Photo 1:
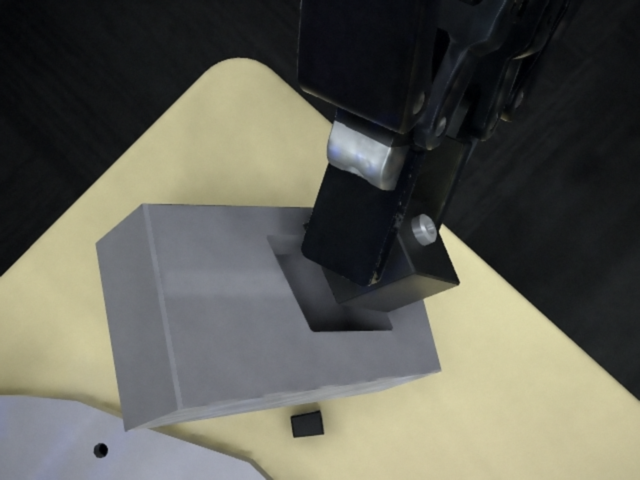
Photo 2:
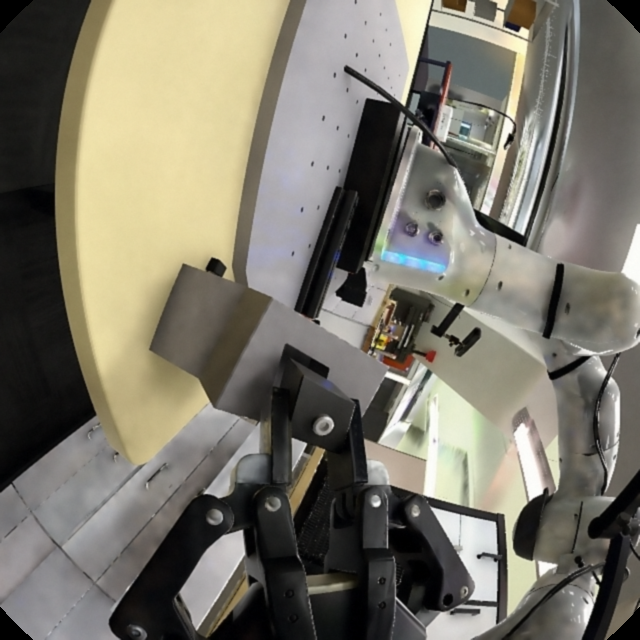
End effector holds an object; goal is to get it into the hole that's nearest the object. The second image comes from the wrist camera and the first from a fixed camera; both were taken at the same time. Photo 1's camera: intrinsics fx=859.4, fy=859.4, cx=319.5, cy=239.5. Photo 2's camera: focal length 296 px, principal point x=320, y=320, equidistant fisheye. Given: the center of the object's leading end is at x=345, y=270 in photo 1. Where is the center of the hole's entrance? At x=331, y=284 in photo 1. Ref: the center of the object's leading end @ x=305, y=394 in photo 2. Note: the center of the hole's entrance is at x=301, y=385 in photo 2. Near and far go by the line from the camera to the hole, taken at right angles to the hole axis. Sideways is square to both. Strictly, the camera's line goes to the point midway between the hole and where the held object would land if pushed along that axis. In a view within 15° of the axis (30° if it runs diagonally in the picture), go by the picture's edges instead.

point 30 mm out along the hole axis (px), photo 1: x=402, y=249
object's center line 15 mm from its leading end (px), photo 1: x=390, y=251
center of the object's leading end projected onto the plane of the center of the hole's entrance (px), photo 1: x=331, y=277
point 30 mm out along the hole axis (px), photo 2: x=340, y=416
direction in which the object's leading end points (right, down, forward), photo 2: [-0.32, -0.14, 0.94]
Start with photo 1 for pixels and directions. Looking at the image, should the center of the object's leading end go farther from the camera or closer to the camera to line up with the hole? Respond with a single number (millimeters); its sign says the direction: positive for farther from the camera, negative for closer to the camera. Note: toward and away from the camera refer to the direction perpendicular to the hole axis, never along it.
-1.2
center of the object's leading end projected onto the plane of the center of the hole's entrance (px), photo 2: x=298, y=388
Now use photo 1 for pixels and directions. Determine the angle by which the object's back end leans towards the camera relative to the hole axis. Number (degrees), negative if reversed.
-17.1
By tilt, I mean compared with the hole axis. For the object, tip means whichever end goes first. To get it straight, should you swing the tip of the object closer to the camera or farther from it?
farther
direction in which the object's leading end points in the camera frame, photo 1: [-0.79, 0.36, 0.51]
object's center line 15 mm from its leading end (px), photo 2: x=315, y=408
